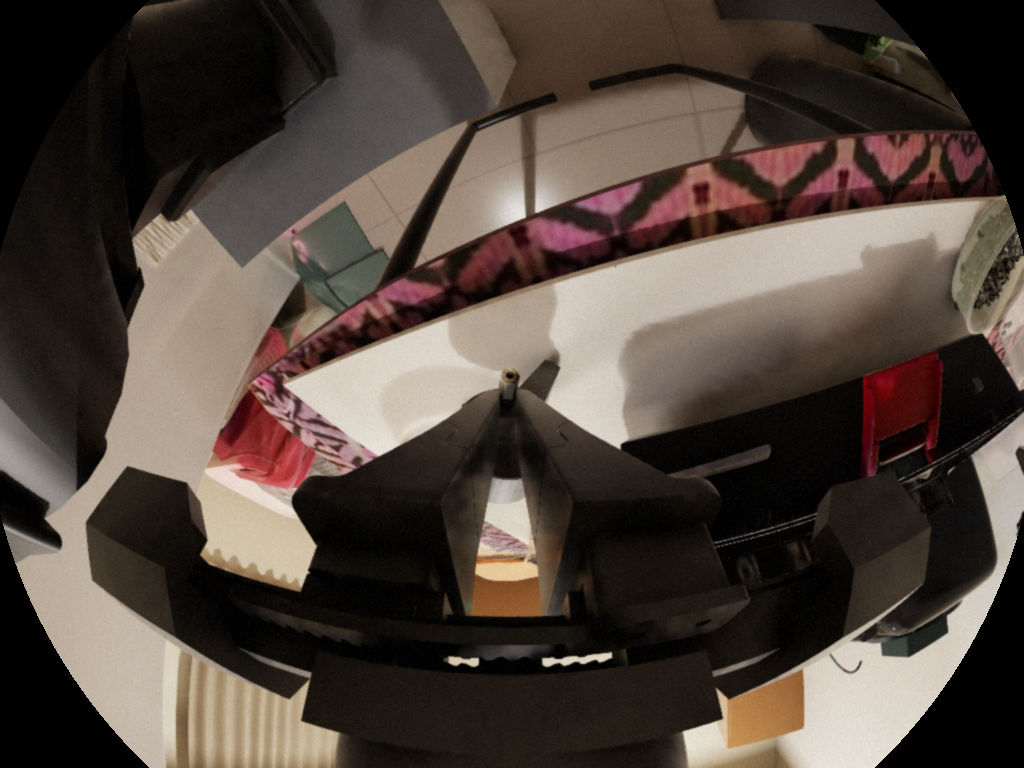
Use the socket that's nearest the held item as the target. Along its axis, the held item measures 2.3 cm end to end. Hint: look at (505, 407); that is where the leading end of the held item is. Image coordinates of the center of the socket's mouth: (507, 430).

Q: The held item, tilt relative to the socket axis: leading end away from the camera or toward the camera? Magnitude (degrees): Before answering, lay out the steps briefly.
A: If it were straight, the held item would be seen about 35° from end-on
It's seen about 26° from end-on
Its rear end leans 35 - 26 = 9° toward the camera, so its leading end points away from the camera
So: Away, 9°
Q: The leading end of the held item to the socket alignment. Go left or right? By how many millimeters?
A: Right, 2.6 mm
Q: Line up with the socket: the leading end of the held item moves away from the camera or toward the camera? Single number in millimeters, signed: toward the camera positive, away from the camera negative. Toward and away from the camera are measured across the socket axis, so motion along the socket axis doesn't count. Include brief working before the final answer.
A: Leading end at (505, 407), socket at (507, 430)
Gap along the axis ≈ 6.0 mm
Pushed straight in, it lands at (503, 415)
Its miss has a component of 13.0 px away from the camera
Scale that way ≈ 2.23 px/mm
Offset = 13.0 / 2.23 = 5.8 mm
So: 5.8
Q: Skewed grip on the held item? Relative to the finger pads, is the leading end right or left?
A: Left
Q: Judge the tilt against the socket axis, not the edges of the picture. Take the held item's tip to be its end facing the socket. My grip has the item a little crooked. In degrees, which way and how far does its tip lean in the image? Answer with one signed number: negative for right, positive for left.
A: -2°
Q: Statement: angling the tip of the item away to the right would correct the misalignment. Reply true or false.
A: false
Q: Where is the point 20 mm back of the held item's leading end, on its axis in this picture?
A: (509, 380)
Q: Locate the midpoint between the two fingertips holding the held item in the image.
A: (509, 398)
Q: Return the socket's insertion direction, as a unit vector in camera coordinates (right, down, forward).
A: [-0.14, 0.61, 0.78]
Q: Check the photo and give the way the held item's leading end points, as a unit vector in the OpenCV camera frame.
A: [-0.08, 0.49, 0.87]
